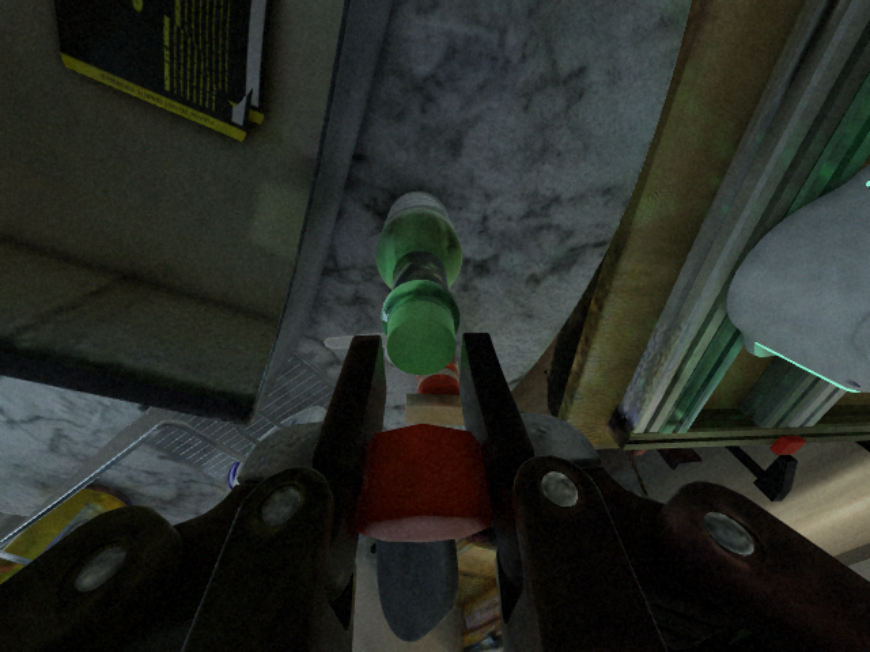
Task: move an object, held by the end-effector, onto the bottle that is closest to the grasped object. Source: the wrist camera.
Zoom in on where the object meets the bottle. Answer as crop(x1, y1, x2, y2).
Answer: crop(230, 230, 590, 590)
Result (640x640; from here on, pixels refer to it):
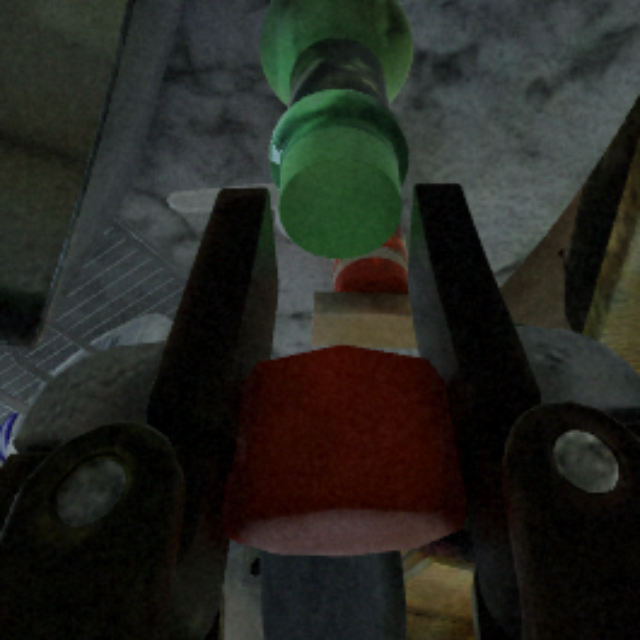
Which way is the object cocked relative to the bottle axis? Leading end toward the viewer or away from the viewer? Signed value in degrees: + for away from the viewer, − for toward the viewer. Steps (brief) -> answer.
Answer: If it were straight, the object would be seen about 54° from end-on
It's seen about 69° from end-on
Its rear end leans 69 - 54 = 15° away from the viewer, so its leading end points toward the viewer
So: -15
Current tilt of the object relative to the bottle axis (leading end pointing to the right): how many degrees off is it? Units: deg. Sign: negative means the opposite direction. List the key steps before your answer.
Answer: Leading end at [344, 394]
10 mm back along its center line: [345, 494]
If it were straight, that would be at [346, 484]
The difference has a component of 1.1 px to the left
At about 10.09 px/mm, that's 1.1 / 10.09 = 0.1 mm
Its rear end leans asin(0.1 / 10) = 1° that way, so its leading end points to the right
So: +1
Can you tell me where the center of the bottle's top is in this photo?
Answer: [340, 212]
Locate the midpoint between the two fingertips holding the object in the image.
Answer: [341, 235]
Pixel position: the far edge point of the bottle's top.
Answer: [342, 260]
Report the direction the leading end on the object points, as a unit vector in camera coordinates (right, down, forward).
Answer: [-0.04, -0.72, 0.69]
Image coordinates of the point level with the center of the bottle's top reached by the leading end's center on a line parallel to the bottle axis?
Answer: [339, 204]
